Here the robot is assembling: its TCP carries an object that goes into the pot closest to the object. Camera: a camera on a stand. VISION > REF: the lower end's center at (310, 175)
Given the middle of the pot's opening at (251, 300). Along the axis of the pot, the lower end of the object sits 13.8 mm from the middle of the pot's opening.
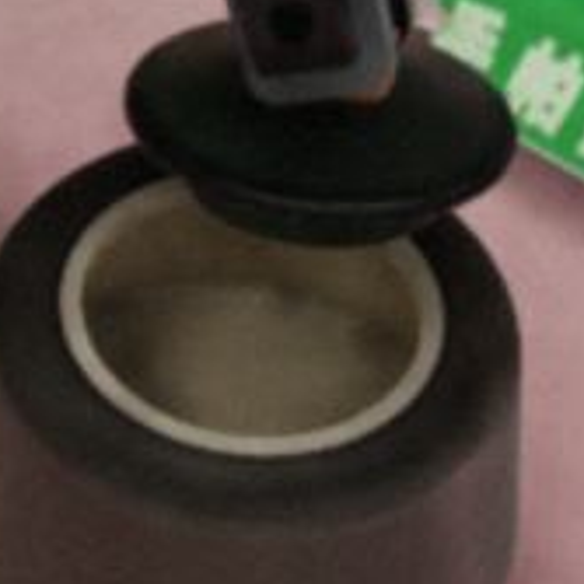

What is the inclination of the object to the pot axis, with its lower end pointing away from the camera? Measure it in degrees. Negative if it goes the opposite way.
-13

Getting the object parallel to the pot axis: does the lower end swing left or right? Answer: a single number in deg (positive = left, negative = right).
-1

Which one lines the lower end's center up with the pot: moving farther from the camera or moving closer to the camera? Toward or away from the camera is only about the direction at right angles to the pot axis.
closer

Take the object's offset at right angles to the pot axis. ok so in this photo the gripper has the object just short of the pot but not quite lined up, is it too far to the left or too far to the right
too far to the right

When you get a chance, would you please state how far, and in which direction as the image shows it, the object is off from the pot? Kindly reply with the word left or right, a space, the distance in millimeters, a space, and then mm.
right 6.8 mm
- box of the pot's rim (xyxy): [80, 181, 423, 437]
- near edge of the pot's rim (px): (233, 435)
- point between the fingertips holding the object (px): (328, 22)
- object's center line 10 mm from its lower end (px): (318, 120)
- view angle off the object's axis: 59 degrees
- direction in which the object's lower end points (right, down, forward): [-0.06, 0.84, 0.54]
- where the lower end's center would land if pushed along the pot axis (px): (302, 236)
